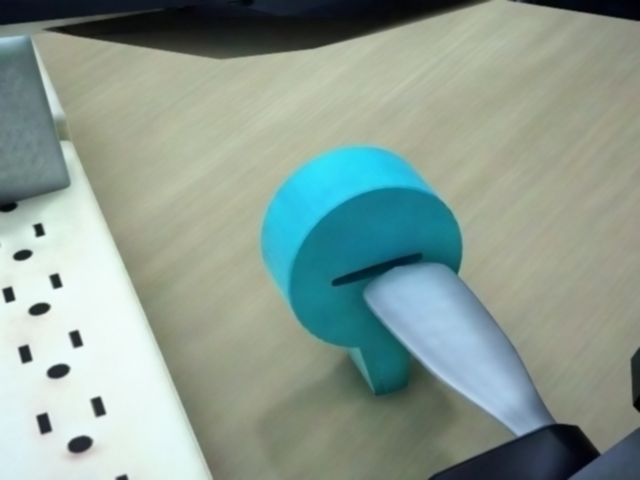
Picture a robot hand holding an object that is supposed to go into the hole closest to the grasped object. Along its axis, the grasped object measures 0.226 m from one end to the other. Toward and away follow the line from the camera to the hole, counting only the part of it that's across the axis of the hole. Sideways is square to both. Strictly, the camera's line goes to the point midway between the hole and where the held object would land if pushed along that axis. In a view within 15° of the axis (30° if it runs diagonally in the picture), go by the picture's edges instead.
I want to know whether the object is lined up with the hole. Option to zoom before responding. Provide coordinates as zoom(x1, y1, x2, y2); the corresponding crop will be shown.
zoom(230, 160, 490, 420)
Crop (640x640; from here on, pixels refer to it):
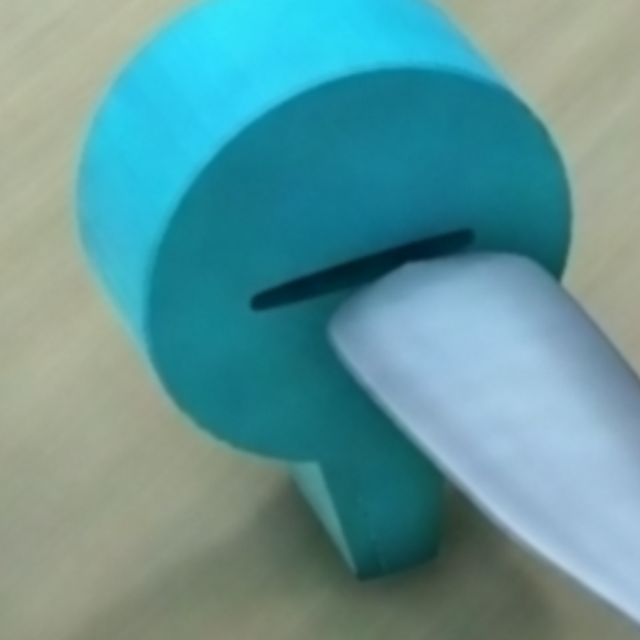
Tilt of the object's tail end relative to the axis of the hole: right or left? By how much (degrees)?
Right, 1°
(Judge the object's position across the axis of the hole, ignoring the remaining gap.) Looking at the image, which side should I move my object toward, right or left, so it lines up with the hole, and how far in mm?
Left, 3.5 mm
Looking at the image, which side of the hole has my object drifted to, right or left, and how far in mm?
Right, 3.5 mm
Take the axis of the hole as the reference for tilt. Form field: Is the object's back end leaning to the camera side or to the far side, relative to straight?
The back end leans 3° to the far side.
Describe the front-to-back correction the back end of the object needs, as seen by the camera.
Leaning toward the camera
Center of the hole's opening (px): (363, 270)
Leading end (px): (408, 269)
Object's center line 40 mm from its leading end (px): (601, 508)
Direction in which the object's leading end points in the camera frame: [-0.37, -0.50, 0.78]
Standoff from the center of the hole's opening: 2.9 mm
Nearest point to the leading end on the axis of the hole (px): (374, 285)
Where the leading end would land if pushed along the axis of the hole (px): (397, 254)
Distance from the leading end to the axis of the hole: 3.6 mm
